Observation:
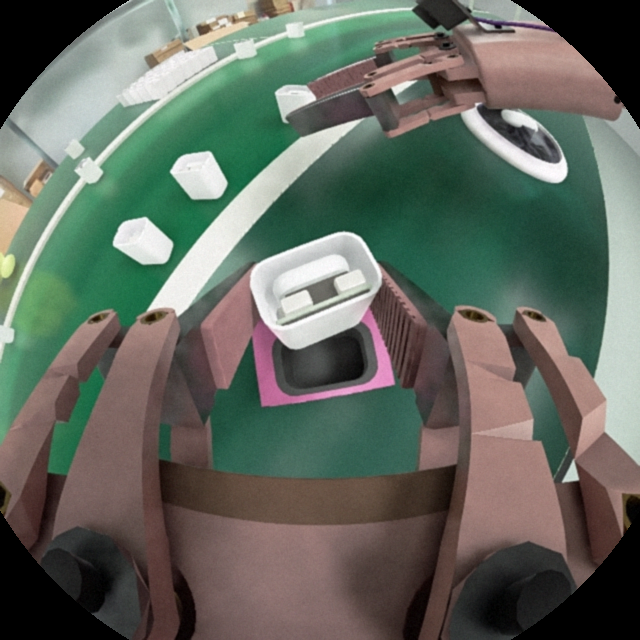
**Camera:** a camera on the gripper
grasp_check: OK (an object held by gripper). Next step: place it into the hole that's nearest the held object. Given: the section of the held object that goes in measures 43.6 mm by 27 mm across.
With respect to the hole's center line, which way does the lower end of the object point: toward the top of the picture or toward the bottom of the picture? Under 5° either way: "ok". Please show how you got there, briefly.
Lower end at (317,314)
30 mm back along its center line: (316,293)
If it were straight, that would be at (309,294)
The difference has a component of 1.7 px toward the top of the picture
At about 2.38 px/mm, that's 1.7 / 2.38 = 0.7 mm
Its tail end leans asin(0.7 / 30) = 1° that way, so its lower end points toward the bottom of the picture
Answer: ok
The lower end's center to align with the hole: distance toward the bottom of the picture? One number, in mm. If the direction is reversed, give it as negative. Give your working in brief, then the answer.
Lower end at (317,314), hole at (323,358)
Gap along the axis ≈ 11.5 mm
Pushed straight in, it lands at (320,320)
Its miss has a component of 38.2 px toward the top of the picture
Scale that way ≈ 1.82 px/mm
Offset = 38.2 / 1.82 = 21.0 mm
Answer: 21.0
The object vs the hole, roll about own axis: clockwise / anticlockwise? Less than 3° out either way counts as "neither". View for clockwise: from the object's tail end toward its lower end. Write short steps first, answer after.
Across its lower end, its midline runs from (278,330) to (355,299)
Matched to the hole, that would run from (276,321) to (358,307)
So it's rolled about 13° anticlockwise
Answer: Anticlockwise
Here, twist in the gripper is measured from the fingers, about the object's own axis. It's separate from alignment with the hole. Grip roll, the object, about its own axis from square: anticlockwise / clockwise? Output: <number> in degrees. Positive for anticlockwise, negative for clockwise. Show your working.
Across its lower end, its midline runs from (278,330) to (355,299)
Square in the fingers, that would run from (276,314) to (359,314)
So it's rolled about 23° anticlockwise
Answer: 23
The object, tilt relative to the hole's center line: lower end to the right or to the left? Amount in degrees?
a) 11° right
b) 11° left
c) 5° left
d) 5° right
c
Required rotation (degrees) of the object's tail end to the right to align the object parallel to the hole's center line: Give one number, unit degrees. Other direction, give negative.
-5
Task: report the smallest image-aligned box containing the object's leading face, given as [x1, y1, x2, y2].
[274, 282, 360, 349]
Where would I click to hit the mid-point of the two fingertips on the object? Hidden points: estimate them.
(316,282)
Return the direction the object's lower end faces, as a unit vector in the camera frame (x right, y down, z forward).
[0.01, 0.26, 0.96]
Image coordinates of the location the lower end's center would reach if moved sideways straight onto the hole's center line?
(321,355)
